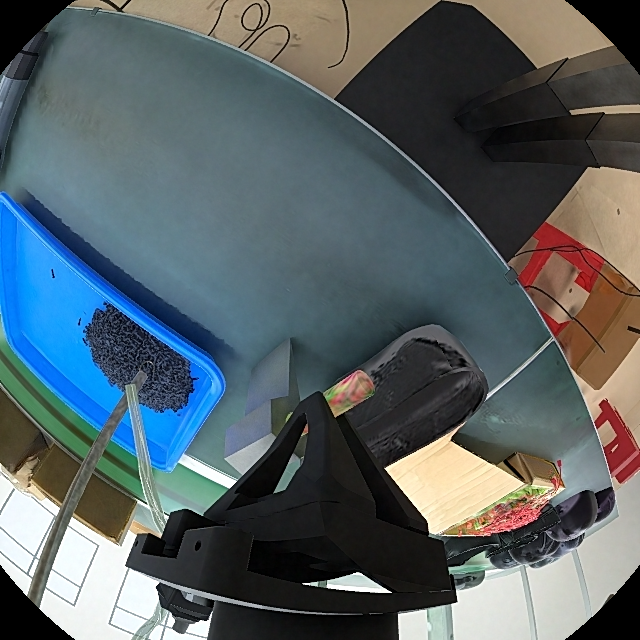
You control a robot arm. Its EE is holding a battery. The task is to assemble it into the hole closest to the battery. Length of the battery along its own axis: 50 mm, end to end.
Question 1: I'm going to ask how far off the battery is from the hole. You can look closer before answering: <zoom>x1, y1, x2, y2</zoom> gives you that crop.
<zoom>260, 360, 390, 490</zoom>
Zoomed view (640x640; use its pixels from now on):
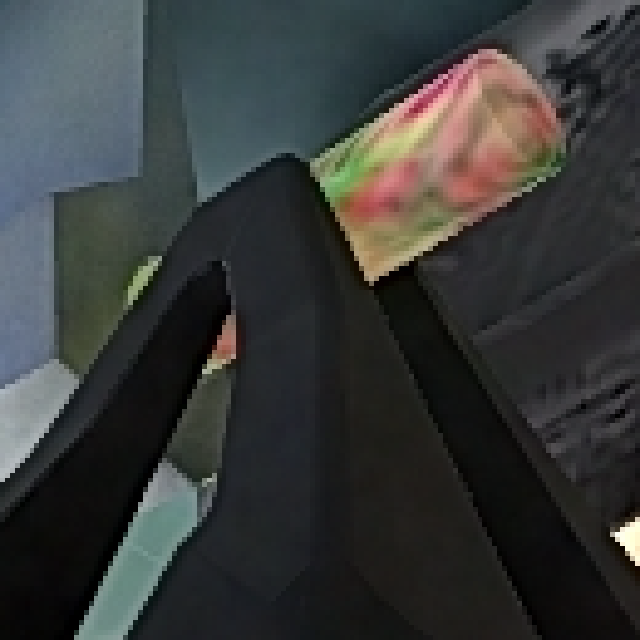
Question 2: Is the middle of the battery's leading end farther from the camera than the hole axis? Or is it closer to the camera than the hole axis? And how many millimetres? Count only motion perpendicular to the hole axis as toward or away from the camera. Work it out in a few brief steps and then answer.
Leading end at (168, 325), hole at (180, 319)
Gap along the axis ≈ 1.6 mm
Pushed straight in, it lands at (158, 330)
Its miss has a component of 24.6 px closer to the camera
Scale that way ≈ 5.65 px/mm
Offset = 24.6 / 5.65 = 4.4 mm
So: closer, 4.4 mm
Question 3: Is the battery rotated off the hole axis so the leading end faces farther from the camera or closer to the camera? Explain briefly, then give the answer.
Leading end at (168, 325)
50 mm back along its center line: (529, 104)
If it were straight, that would be at (520, 110)
The difference has a component of 11.2 px farther from the camera
At about 4.17 px/mm, that's 11.2 / 4.17 = 2.7 mm
Its rear end leans asin(2.7 / 50) = 3° that way, so its leading end points closer to the camera
So: closer
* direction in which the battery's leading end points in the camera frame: [-0.73, 0.59, 0.35]
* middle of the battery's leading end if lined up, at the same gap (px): (189, 313)
